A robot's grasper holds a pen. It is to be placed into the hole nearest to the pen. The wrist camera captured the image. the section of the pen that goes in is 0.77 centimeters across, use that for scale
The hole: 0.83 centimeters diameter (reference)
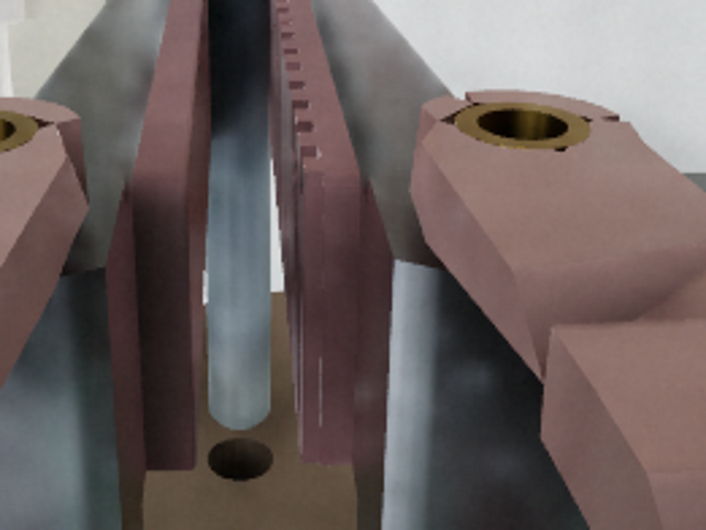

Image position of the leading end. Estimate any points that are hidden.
(239, 413)
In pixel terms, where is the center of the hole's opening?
(240, 458)
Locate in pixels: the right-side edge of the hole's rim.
(273, 458)
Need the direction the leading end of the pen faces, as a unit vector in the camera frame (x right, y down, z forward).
[0.00, 0.91, 0.42]
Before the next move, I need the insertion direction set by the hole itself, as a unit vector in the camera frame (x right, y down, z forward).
[-0.01, 0.94, 0.35]
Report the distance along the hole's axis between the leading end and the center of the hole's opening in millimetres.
5.0 mm
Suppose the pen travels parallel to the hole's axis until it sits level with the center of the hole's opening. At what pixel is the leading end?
(239, 446)
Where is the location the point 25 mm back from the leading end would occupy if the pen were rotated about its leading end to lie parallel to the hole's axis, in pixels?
(240, 236)
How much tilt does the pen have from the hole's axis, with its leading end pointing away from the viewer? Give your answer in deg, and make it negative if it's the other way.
+4
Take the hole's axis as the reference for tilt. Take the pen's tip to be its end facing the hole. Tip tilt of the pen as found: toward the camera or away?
As found, the tip is tilted 4° away from the camera.
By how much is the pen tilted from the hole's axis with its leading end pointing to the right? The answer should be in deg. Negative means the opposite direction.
+1
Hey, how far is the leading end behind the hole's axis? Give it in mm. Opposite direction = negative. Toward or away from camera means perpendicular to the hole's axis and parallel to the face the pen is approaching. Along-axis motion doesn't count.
+2.5
